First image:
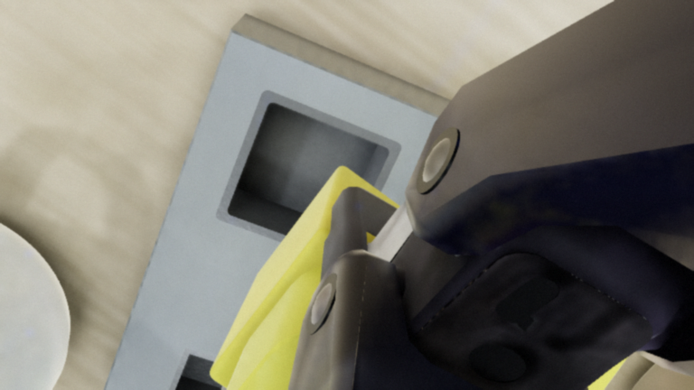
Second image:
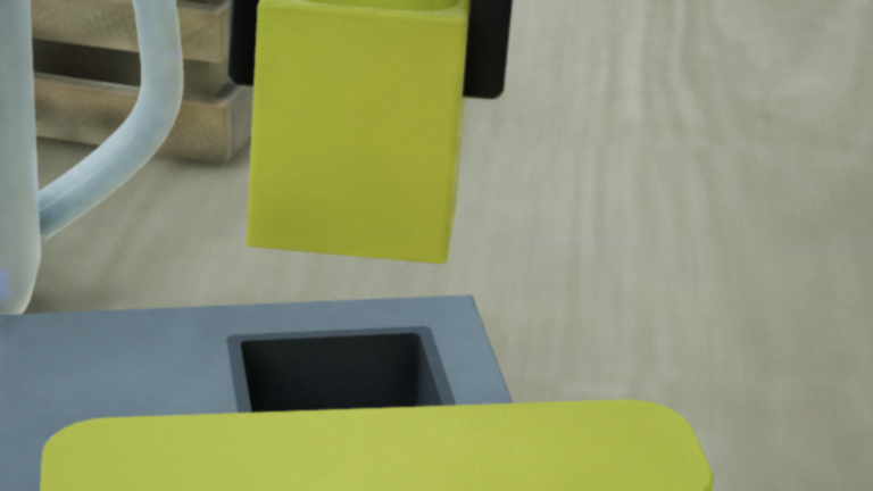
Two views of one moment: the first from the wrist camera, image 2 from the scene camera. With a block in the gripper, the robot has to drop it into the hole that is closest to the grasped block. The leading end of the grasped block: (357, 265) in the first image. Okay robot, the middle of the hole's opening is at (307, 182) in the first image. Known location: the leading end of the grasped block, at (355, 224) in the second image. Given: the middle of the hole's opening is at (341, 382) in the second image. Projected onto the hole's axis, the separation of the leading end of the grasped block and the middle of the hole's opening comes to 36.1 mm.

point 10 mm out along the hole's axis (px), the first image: (306, 197)
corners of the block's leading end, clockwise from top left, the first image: (341, 162), (464, 252), (373, 359), (254, 277)
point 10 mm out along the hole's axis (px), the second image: (342, 331)
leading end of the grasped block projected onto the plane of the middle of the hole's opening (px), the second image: (350, 418)
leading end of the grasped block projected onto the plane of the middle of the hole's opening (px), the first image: (351, 198)
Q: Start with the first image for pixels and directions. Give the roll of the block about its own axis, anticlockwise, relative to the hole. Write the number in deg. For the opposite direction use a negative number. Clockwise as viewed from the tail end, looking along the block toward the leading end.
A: -13.1
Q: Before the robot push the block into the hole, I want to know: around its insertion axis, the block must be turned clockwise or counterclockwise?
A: Counterclockwise
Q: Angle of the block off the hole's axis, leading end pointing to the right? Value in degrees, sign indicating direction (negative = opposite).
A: 5.4
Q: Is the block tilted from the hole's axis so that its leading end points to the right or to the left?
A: right
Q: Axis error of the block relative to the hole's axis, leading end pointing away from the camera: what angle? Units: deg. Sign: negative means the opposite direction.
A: 6.0
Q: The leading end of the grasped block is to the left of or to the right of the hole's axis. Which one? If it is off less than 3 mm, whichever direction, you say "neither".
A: right
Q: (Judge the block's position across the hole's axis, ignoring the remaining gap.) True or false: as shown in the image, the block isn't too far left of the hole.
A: True
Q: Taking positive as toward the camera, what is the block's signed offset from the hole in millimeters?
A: -4.8 mm
